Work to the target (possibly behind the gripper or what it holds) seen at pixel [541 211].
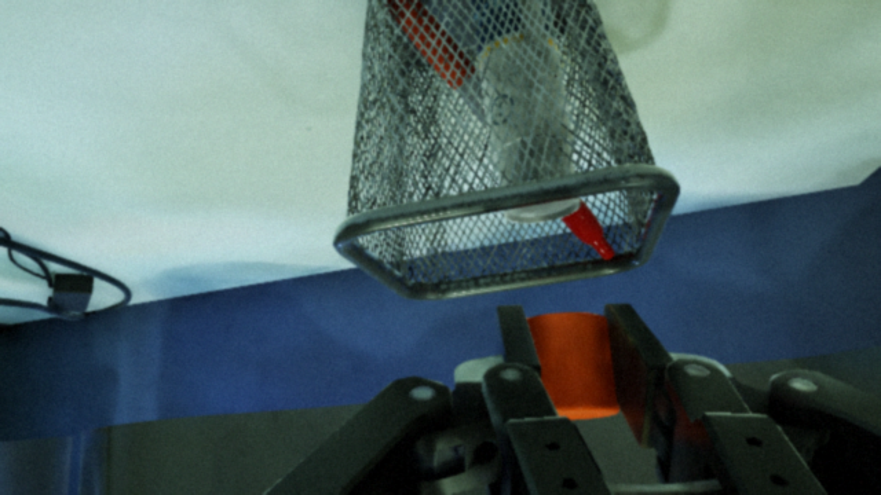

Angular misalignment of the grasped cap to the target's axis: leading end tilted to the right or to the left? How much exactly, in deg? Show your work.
Leading end at (560, 324)
20 mm back along its center line: (567, 396)
If it were straight, that would be at (571, 396)
The difference has a component of 4.3 px to the left
At about 3.71 px/mm, that's 4.3 / 3.71 = 1.2 mm
Its tail end leans asin(1.2 / 20) = 3° that way, so its leading end points to the right
Answer: right, 3°
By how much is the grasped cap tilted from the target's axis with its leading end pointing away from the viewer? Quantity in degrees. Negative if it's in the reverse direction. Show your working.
If it were straight, the grasped cap would be seen about 82° from end-on
It's seen about 76° from end-on
Its tail end leans 82 - 76 = 6° toward the viewer, so its leading end points away from the viewer
Answer: 6
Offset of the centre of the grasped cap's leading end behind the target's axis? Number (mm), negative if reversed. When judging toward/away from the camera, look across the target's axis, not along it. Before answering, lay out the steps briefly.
Leading end at (560, 324), target at (541, 211)
Gap along the axis ≈ 36.0 mm
Pushed straight on, it lands at (541, 206)
Its miss has a component of 4.1 px toward the viewer
Scale that way ≈ 1.07 px/mm
Offset = 4.1 / 1.07 = 3.8 mm
Answer: -3.8
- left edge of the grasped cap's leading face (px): (512, 328)
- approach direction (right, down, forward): [-0.10, -0.95, 0.29]
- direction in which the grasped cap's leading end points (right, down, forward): [-0.02, -0.93, 0.37]
